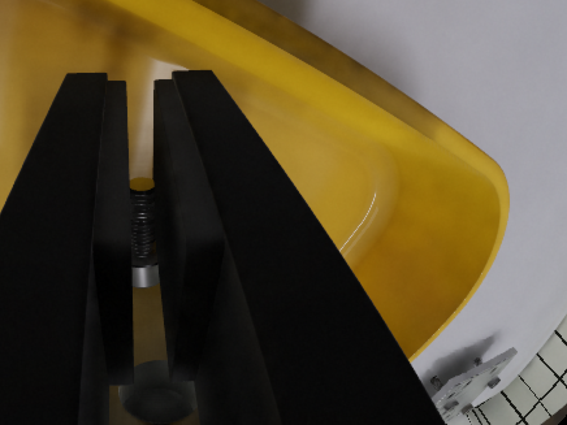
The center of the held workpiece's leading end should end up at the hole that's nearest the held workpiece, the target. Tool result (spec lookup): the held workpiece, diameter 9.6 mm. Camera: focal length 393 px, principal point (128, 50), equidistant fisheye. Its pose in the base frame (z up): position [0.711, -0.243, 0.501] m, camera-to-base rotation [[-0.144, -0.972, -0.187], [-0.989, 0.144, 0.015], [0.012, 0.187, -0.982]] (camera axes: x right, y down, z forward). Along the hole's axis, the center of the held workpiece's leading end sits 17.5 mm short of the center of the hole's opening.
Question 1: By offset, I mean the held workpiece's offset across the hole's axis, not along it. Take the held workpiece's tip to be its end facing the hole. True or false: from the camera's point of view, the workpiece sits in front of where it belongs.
False

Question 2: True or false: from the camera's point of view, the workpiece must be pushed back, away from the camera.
False

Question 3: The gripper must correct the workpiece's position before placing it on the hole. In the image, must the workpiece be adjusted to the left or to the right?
To the right

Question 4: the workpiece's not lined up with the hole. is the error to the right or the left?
to the left

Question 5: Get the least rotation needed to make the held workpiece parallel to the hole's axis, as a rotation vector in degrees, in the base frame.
[0, 0, -1]

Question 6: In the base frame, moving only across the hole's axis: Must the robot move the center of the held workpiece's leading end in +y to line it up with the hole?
No

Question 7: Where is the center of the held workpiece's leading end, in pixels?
(141, 273)

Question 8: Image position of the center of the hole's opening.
(160, 390)

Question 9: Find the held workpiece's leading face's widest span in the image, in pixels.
49

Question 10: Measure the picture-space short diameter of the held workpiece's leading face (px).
32

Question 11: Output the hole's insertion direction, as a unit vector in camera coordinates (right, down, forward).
[-0.01, 0.98, 0.19]

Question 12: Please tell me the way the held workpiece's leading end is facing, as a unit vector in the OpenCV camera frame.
[0.02, 0.98, 0.18]

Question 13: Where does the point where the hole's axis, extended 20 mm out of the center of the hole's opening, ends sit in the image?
(167, 332)

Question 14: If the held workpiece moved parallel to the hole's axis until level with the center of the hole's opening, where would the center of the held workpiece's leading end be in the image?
(139, 327)

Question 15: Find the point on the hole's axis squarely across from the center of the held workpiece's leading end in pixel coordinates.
(166, 340)
